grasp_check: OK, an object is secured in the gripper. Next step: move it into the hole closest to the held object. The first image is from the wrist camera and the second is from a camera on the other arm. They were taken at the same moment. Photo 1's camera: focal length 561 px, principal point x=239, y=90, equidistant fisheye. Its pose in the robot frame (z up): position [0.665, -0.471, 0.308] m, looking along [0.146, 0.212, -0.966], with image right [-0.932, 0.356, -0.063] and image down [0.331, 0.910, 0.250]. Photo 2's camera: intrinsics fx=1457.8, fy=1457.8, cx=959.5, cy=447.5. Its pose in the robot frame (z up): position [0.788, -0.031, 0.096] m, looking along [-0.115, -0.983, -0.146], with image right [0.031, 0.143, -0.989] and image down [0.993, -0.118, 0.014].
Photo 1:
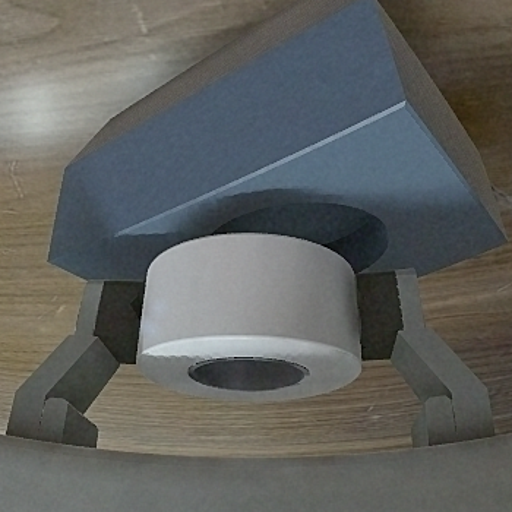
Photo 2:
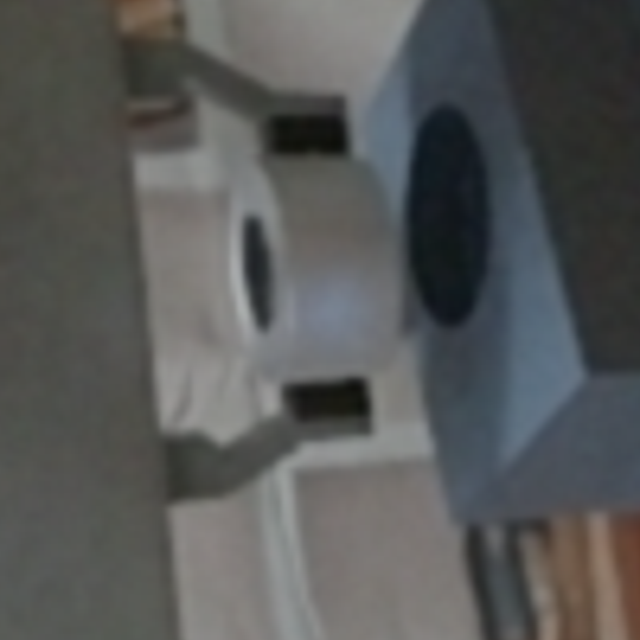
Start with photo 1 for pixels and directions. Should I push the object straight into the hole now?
No. Tilt the object's tail end 3.0 degrees right and 2.0 degrees farther from the camera, pivoting on its leading end. Shift the object 12.9 mm right and 12.1 mm farther from the camera. Then slide it straight in.
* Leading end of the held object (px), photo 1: x=251, y=284
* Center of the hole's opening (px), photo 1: x=296, y=252
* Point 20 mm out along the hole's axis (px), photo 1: x=302, y=316
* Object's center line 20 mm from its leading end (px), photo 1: x=249, y=357
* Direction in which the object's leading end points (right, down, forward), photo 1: [0.03, -0.70, 0.71]
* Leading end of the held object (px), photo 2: x=367, y=267
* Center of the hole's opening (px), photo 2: x=445, y=217
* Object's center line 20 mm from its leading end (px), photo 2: x=279, y=270
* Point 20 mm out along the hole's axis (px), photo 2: x=360, y=214
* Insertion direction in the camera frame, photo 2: [0.76, -0.06, 0.65]
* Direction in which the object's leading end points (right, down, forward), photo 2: [0.79, -0.11, 0.61]
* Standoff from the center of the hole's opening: 14.7 mm
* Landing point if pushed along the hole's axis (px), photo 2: x=427, y=268
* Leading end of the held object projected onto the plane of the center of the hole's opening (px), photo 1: x=249, y=235
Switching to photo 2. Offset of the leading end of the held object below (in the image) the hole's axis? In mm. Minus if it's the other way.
12.5
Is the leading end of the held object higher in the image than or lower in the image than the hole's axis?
Lower
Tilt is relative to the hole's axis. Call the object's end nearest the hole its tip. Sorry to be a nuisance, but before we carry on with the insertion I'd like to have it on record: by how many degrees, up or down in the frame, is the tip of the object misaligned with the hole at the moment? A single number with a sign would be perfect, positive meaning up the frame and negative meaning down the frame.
+2.9°
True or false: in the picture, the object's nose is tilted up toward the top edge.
True
